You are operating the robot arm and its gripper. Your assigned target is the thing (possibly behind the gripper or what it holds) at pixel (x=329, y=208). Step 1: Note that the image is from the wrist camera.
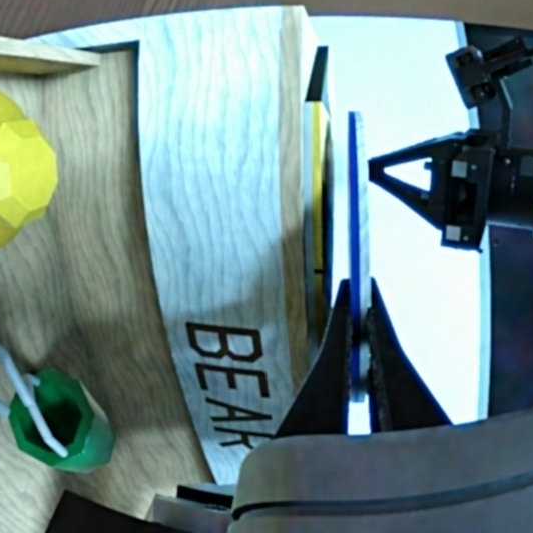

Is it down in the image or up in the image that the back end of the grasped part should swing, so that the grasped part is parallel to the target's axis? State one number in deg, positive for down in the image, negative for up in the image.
0.6
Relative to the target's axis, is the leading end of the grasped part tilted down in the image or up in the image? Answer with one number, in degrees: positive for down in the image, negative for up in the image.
0.6
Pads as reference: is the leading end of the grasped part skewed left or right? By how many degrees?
Left, 89.9°
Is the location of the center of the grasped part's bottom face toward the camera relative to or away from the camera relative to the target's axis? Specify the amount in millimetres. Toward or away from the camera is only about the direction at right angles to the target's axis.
Unclear from this view: somewhere between 22.0 mm toward and 7.0 mm away. A closer look or another angle would help.
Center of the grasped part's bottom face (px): [348, 257]
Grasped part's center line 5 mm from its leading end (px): [358, 256]
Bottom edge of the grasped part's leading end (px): [349, 389]
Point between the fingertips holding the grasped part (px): [356, 285]
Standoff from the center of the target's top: 9.8 mm
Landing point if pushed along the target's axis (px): [327, 256]
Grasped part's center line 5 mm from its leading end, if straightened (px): [358, 257]
